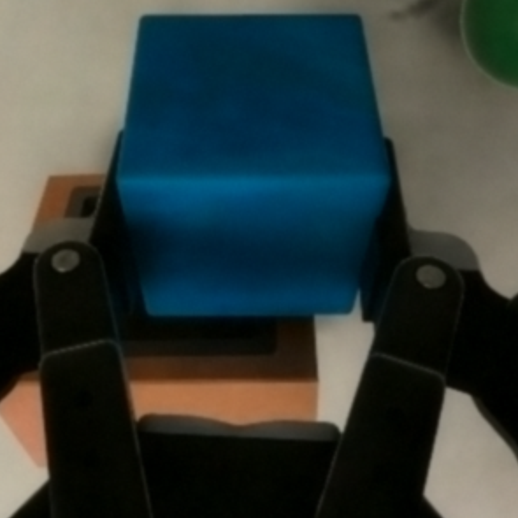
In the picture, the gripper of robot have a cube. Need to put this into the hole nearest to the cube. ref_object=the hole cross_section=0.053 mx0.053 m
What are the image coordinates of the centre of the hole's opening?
[161, 259]
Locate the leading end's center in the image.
[248, 235]
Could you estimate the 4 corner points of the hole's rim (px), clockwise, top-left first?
[84, 196], [257, 190], [256, 338], [46, 342]
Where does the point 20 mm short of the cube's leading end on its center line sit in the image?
[249, 184]
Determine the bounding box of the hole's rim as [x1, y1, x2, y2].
[46, 190, 257, 342]
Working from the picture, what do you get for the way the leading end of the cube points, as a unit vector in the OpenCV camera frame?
[0.01, 0.57, 0.82]
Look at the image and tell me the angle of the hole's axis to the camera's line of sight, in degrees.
42 degrees
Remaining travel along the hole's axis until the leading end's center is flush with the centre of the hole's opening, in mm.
9.0 mm
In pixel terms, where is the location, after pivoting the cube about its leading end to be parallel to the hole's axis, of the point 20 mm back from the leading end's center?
[243, 178]
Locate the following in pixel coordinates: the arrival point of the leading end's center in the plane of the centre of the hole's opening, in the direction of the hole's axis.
[250, 257]
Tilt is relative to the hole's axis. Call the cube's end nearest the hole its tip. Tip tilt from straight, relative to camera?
7° away from the camera.
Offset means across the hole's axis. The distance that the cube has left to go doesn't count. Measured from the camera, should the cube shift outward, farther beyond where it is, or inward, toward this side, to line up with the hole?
Outward
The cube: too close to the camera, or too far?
Too close
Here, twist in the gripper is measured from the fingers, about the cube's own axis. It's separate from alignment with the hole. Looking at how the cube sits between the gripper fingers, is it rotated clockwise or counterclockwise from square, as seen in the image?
Counterclockwise
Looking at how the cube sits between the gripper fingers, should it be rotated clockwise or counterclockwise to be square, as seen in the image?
Clockwise
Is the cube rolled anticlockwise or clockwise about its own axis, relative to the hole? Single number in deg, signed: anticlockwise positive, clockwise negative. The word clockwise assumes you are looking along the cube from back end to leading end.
1
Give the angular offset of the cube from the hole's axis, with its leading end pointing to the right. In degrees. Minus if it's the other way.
-3
